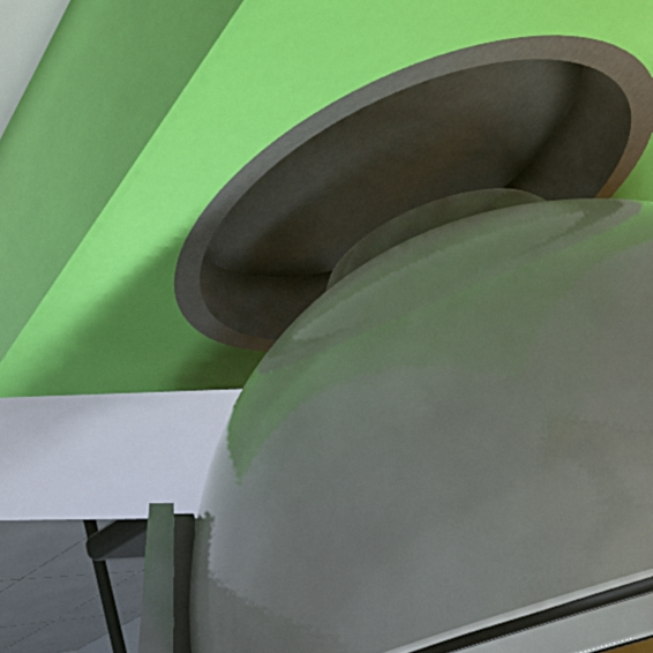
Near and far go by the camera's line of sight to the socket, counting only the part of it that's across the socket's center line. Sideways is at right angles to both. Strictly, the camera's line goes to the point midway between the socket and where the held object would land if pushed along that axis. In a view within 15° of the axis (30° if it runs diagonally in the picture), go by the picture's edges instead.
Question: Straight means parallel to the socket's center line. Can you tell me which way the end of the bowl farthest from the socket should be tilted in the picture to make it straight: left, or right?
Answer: Right
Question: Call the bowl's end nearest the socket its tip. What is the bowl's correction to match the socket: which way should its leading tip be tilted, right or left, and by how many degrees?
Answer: Left, 3 degrees
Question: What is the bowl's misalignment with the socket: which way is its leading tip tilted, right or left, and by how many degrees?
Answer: Right, 3 degrees
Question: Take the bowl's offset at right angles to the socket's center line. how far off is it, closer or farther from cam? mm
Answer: farther, 9 mm
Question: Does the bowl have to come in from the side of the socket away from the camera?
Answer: Yes
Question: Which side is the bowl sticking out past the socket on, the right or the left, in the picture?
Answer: right
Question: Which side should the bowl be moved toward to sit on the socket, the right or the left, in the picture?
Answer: left
